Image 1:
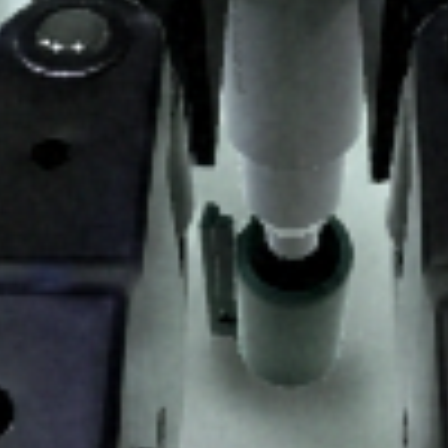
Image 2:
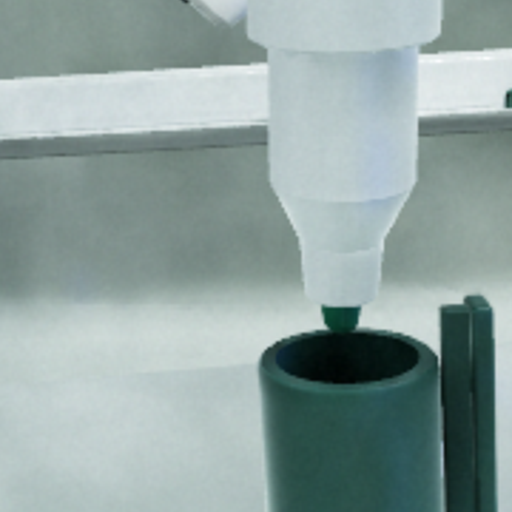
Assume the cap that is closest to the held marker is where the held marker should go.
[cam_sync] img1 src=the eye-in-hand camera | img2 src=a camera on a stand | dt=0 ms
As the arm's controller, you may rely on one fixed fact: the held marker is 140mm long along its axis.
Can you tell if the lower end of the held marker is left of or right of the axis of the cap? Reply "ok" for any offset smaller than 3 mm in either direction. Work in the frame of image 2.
ok
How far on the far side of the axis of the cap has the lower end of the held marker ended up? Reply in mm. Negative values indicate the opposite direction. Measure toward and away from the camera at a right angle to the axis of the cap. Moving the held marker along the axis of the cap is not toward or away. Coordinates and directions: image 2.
2.0
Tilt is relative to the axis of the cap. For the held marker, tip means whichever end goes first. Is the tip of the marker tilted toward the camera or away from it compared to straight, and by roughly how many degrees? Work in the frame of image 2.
Away from the camera, 5.1°
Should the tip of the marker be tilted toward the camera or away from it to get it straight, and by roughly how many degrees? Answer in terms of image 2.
Toward the camera, 5.1°
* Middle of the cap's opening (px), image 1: x=293, y=250
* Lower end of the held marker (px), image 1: x=292, y=255
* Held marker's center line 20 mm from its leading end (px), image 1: x=293, y=168
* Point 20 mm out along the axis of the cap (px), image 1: x=294, y=175
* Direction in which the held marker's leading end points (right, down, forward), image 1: [0.04, 0.74, 0.67]
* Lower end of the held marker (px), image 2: x=341, y=331
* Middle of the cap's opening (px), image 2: x=346, y=357
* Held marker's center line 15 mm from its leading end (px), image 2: x=341, y=187
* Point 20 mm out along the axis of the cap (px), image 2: x=340, y=157
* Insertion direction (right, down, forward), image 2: [0.07, 0.97, 0.22]
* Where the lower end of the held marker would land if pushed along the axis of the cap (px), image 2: x=341, y=350
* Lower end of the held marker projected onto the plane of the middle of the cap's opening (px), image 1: x=292, y=262
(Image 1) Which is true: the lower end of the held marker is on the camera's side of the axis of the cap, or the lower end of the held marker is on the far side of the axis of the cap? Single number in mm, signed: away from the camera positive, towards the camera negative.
-2.0
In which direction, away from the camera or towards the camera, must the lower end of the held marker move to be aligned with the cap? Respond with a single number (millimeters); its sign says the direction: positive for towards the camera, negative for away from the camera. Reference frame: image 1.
-2.0
